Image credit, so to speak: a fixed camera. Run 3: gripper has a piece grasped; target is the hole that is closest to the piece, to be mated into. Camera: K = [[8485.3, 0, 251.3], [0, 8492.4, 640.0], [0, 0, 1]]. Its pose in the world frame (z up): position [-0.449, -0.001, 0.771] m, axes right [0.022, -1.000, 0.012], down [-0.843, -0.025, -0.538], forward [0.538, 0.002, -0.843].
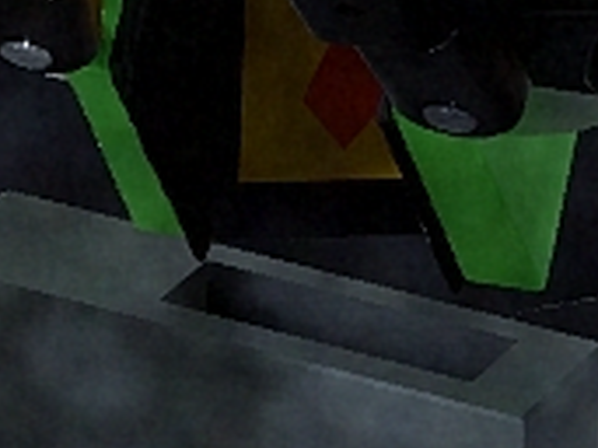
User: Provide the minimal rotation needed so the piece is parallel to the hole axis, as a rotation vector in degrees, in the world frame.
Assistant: [-1, 0, 0]
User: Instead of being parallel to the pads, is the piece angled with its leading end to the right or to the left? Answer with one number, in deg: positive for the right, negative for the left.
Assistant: 0
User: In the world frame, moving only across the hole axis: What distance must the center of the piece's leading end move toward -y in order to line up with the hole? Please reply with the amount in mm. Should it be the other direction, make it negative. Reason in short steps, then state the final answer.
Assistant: Move to the right ≈ 0.6 mm, along [-0.01, -1.00, 0.00]
Move further from the camera ≈ 0.1 mm, along [0.88, -0.01, -0.47]
y: 0.6 × -1.0 + 0.1 × -0.01 = -0.6 mm
Answer: 0.6
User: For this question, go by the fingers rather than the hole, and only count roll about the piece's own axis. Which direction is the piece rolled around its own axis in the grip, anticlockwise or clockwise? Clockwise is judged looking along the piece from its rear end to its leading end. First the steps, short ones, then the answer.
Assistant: Across its leading end, its midline runs from (192, 223) to (475, 216)
Square in the fingers, that would run from (197, 198) to (472, 241)
So it's rolled about 23° anticlockwise
Answer: Anticlockwise
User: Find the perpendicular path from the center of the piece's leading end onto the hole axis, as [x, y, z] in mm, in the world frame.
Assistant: [0.1, -0.6, 0.0]
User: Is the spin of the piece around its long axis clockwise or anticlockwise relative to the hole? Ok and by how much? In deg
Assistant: Anticlockwise, 35 deg
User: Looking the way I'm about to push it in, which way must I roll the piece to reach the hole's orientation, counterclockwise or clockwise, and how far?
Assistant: Clockwise, 35°.
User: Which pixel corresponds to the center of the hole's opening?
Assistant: (337, 320)
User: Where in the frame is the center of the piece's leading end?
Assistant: (334, 219)
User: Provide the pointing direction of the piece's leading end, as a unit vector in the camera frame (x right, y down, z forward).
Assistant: [-0.03, 0.87, 0.48]
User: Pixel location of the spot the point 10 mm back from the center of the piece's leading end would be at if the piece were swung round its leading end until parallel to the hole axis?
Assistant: (337, 120)
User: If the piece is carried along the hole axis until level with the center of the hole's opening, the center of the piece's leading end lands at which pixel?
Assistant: (331, 320)
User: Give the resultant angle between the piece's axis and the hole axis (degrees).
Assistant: 1 deg
